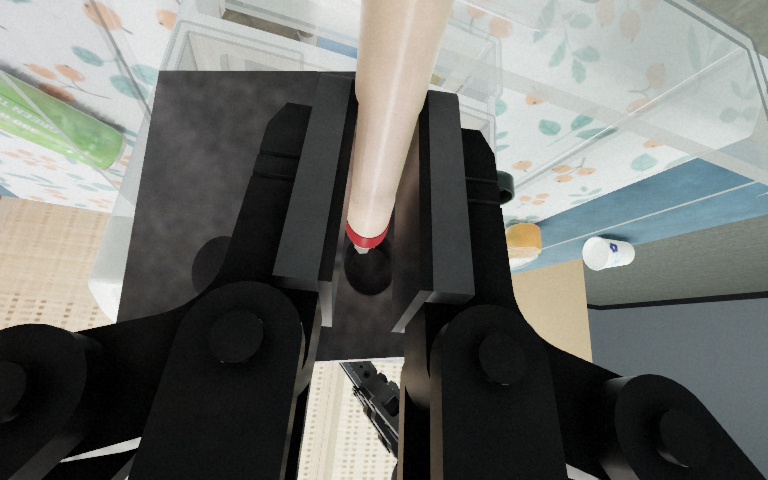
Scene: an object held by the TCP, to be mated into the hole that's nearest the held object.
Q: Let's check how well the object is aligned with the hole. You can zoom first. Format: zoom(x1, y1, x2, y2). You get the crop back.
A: zoom(180, 50, 470, 340)
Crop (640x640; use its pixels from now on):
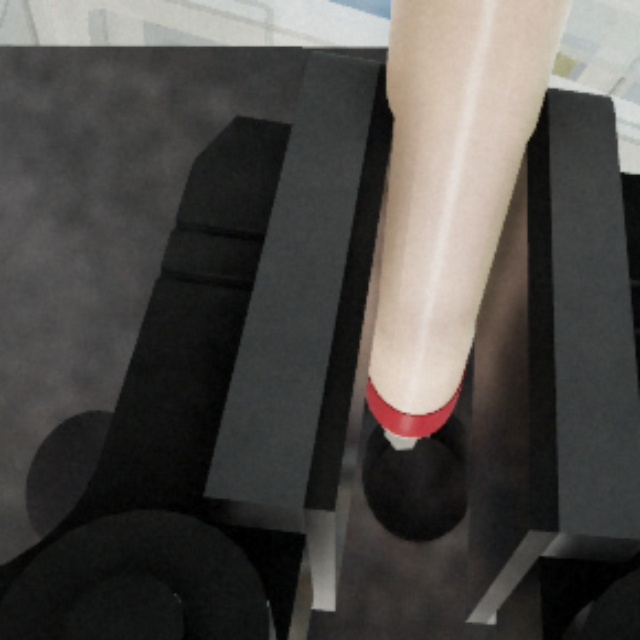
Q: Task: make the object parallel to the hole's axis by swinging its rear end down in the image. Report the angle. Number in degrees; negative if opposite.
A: 10
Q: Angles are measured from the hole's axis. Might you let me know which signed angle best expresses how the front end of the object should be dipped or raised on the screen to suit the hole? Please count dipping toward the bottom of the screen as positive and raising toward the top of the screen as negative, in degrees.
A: -10°
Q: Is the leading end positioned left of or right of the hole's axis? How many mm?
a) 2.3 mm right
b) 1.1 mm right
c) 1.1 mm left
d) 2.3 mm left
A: d
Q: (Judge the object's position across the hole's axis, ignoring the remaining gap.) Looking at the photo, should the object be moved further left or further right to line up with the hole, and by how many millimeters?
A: Further right, 2.3 mm
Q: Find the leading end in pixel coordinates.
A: (403, 428)
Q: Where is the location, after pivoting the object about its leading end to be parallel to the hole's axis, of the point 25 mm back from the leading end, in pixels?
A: (403, 361)
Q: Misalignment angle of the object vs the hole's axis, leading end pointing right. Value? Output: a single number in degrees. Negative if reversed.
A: -4
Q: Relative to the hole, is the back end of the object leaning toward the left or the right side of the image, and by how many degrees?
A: Toward the right side, 4 degrees
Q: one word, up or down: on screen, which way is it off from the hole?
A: up
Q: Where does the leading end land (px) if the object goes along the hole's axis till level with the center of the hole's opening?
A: (403, 435)
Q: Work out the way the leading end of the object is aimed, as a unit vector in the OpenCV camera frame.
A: [-0.13, 0.45, 0.88]
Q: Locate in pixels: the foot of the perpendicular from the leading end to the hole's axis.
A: (420, 463)
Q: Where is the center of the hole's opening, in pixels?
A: (420, 469)
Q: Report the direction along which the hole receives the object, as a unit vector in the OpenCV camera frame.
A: [-0.06, 0.29, 0.96]
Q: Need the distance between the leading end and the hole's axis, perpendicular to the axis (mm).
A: 5.4
